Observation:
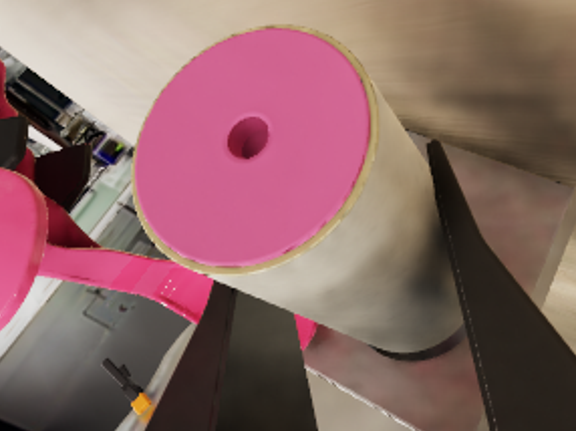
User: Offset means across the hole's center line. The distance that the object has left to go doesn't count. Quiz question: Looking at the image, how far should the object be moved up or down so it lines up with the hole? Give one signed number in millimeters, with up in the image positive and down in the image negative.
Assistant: +4 mm

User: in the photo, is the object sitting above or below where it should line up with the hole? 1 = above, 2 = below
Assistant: 2

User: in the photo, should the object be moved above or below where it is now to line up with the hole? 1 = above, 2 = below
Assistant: 1

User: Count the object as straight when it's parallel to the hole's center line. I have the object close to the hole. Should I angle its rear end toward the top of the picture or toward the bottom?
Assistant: Top

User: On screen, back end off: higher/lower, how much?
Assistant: Lower, 6°

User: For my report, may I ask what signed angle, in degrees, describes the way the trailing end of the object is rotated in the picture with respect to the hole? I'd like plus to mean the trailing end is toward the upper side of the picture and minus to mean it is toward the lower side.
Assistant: -6°

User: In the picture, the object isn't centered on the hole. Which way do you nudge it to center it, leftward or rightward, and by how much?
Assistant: Leftward, 3 mm

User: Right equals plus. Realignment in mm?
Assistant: -3 mm

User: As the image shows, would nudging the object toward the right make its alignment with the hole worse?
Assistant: Yes
